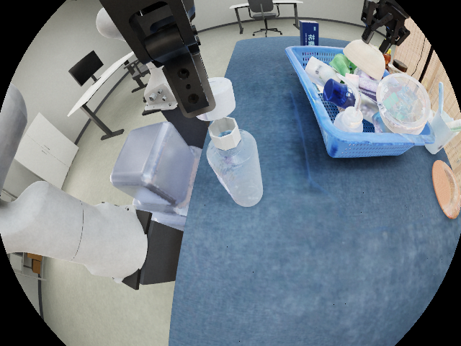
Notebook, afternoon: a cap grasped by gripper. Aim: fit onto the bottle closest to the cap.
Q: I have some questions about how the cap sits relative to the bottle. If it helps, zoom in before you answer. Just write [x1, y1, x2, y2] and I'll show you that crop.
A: [160, 50, 260, 150]
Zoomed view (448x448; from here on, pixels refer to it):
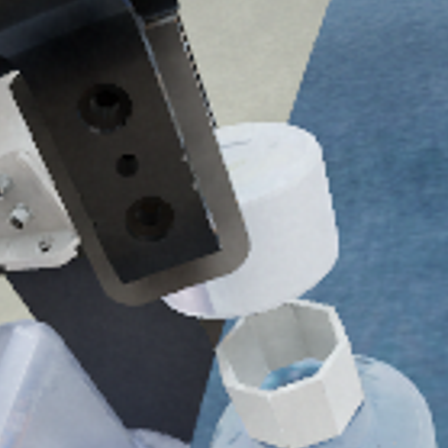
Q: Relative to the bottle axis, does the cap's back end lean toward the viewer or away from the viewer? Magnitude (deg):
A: Away, 4°
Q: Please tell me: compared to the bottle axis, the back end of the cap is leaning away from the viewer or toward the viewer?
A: Away
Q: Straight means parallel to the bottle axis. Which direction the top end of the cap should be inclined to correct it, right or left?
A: It should be inclined to the left.
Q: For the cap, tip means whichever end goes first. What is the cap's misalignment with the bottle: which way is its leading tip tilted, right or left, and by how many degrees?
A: Left, 5 degrees
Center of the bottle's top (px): (279, 344)
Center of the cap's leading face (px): (248, 265)
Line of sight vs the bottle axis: 47°
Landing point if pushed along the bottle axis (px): (280, 343)
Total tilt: 7°
